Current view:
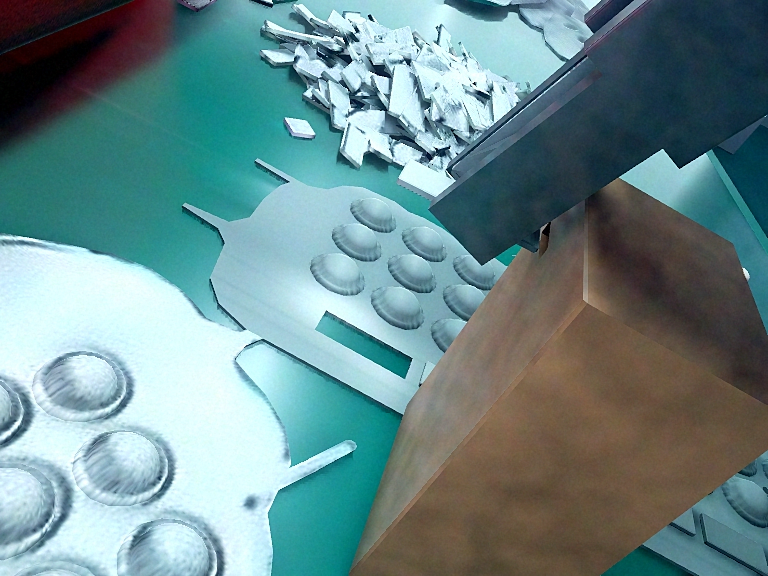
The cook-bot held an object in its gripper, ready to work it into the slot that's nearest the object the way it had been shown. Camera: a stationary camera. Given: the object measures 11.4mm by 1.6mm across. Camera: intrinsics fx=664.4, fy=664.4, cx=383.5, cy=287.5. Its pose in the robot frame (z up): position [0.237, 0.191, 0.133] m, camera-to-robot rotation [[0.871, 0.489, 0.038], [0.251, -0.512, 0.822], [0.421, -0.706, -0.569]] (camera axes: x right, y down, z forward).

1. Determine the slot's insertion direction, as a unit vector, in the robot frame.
[1.00, 0.00, 0.00]
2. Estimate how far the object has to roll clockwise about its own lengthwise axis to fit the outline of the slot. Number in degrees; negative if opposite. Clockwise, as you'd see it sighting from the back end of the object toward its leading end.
1
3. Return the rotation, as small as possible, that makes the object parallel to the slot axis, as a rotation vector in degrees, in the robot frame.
[0, 3, -1]
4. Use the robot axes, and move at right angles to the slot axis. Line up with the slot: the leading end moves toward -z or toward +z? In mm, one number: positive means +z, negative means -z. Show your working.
Move toward the bottom of the picture ≈ -0.5 mm, along [0.00, -0.41, -0.91]
Move further from the camera ≈ 0.6 mm, along [0.00, 0.91, -0.41]
z: -0.5 × -0.91 + 0.6 × -0.41 = 0.2 mm
So: 0.2
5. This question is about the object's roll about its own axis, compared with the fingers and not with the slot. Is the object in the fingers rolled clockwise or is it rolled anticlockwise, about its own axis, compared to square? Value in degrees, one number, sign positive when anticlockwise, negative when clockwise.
1
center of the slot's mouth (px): (544, 239)
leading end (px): (538, 238)
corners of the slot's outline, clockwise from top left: (551, 219), (547, 248), (537, 261), (541, 232)
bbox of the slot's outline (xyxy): [537, 219, 551, 261]
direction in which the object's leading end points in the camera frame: [0.89, 0.45, 0.02]
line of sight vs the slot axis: 78°
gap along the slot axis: 1.3 mm
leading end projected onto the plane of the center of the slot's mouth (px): (543, 242)
